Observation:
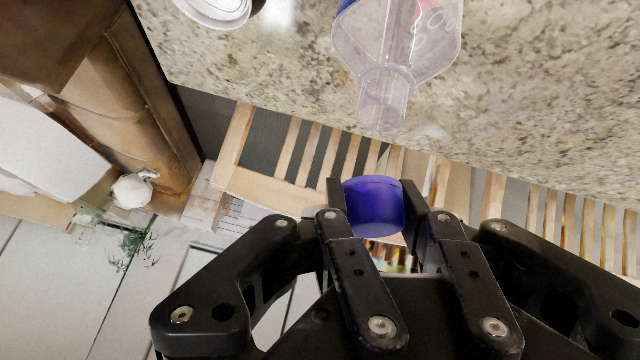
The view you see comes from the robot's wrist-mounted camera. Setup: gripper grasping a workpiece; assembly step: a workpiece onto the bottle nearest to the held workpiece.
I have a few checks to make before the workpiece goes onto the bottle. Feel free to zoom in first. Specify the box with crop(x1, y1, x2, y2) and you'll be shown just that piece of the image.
crop(280, 90, 490, 300)
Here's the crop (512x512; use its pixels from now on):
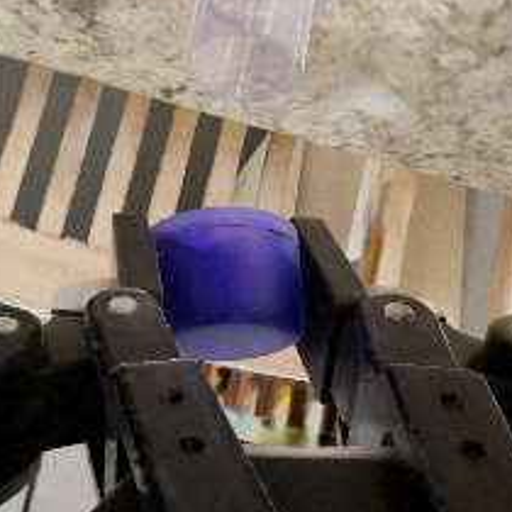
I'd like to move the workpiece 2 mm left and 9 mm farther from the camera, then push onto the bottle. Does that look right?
No. That move goes the wrong way. Tilt the workpiece's tail end 13° left, pivoting on its leading end. Shift the workpiece 2 mm left and 9 mm closer to the camera. Then slide it straight on.
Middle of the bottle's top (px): (241,68)
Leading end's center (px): (218,239)
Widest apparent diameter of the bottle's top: 121 px
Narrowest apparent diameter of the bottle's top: 71 px
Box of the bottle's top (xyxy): [183, 29, 302, 102]
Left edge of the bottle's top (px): (182,58)
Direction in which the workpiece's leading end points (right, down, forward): [0.00, -0.90, 0.43]
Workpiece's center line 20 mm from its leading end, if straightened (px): (201,332)
